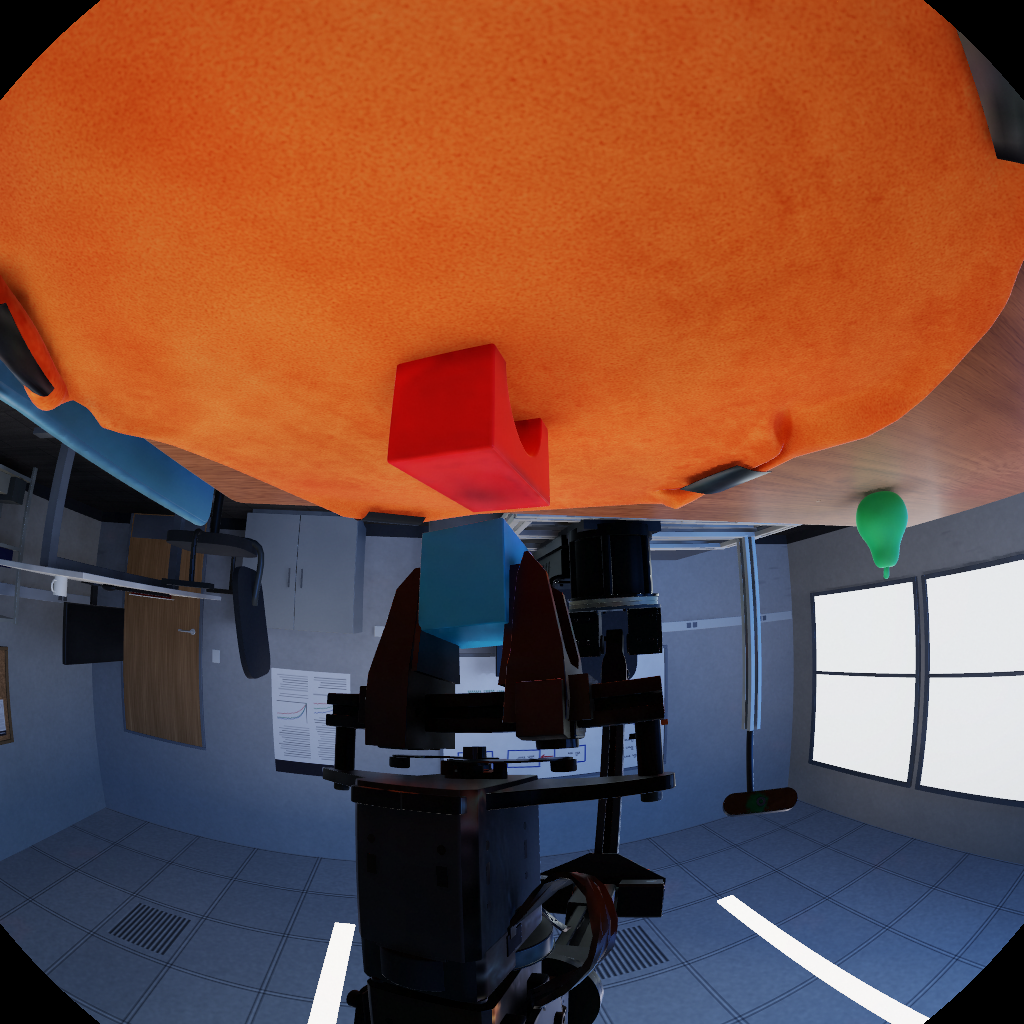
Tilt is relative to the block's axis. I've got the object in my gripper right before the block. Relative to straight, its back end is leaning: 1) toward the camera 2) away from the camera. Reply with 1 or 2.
1
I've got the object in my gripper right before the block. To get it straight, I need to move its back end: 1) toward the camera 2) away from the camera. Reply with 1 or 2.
2
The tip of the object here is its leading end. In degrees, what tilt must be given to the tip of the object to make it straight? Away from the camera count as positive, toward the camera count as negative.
-14°
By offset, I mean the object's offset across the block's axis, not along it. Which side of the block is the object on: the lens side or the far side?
the far side
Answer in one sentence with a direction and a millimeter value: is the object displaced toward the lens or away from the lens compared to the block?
It is displaced 11.1 mm away from the lens.
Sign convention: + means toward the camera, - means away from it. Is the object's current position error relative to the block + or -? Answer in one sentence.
The error is -.
